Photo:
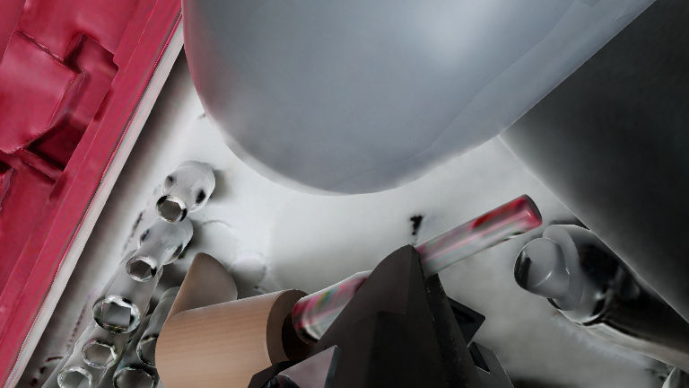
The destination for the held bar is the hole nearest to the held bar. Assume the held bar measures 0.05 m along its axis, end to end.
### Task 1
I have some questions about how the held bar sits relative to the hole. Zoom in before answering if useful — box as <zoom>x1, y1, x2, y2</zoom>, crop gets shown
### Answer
<zoom>220, 108, 500, 388</zoom>
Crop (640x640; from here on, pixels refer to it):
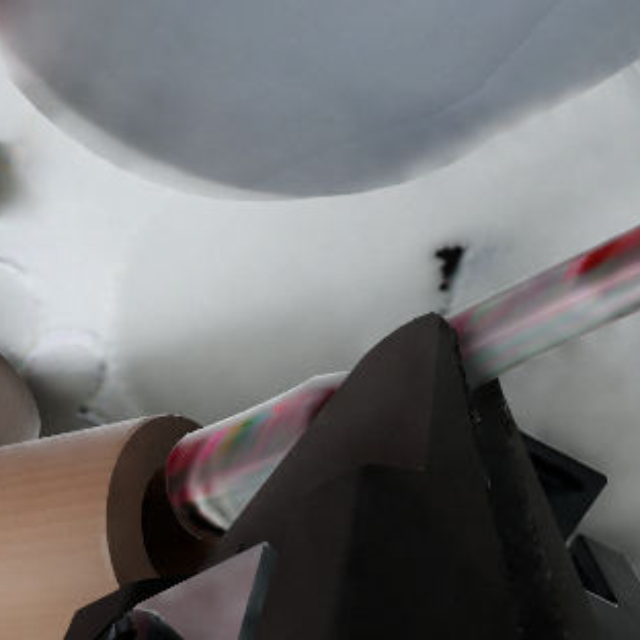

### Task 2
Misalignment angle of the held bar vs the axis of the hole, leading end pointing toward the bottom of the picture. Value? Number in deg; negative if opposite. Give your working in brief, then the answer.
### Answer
Leading end at x=196, y=492
30 mm back along its center line: x=480, y=358
If it were straight, that would be at x=507, y=444
The difference has a component of 88.9 px toward the top of the picture
At about 13.5 px/mm, that's 88.9 / 13.5 = 6.6 mm
Its tail end leans asin(6.6 / 30) = 13° that way, so its leading end points toward the bottom of the picture
Final answer: 13
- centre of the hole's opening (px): x=181, y=523
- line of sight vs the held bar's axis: 52°
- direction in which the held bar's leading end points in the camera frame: [-0.76, 0.46, 0.45]
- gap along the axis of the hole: 2.3 mm
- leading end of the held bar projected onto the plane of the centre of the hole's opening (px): x=176, y=495
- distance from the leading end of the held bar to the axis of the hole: 2.5 mm
